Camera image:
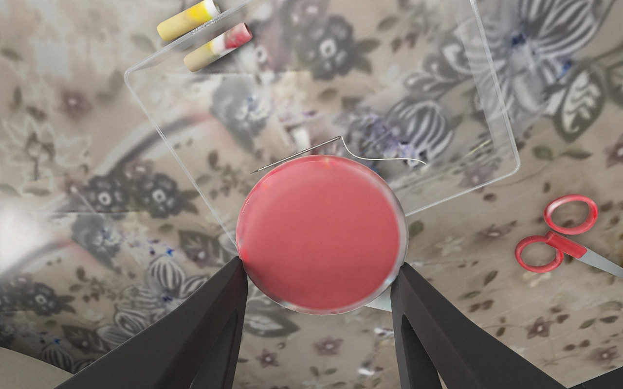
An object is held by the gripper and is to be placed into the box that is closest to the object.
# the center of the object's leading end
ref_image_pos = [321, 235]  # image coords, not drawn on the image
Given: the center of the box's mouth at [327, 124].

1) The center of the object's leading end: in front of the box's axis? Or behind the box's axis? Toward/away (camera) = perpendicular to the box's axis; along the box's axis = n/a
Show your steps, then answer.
Leading end at [321, 235], box at [327, 124]
Gap along the axis ≈ 26.2 mm
Pushed straight in, it lands at [322, 196]
Its miss has a component of 71.9 px away from the viewer
Scale that way ≈ 2.79 px/mm
Offset = 71.9 / 2.79 = 25.8 mm
Answer: behind
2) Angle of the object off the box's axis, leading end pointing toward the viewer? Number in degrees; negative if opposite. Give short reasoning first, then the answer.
If it were straight, the object would be seen about 31° from end-on
It's seen about 24° from end-on
Its rear end leans 31 - 24 = 7° toward the viewer, so its leading end points away from the viewer
Answer: -7
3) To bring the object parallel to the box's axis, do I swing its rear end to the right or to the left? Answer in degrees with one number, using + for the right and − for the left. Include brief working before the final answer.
Leading end at [321, 235]
10 mm back along its center line: [321, 250]
If it were straight, that would be at [321, 255]
The difference has a component of 0.1 px to the right
At about 3.81 px/mm, that's 0.1 / 3.81 = 0.0 mm
Its rear end leans asin(0.0 / 10) = 0° that way
Answer: 0
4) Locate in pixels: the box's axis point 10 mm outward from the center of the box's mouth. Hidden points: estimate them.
[327, 132]
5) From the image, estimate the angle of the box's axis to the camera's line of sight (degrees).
14°
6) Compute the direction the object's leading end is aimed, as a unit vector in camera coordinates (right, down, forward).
[0.04, -0.30, 0.95]
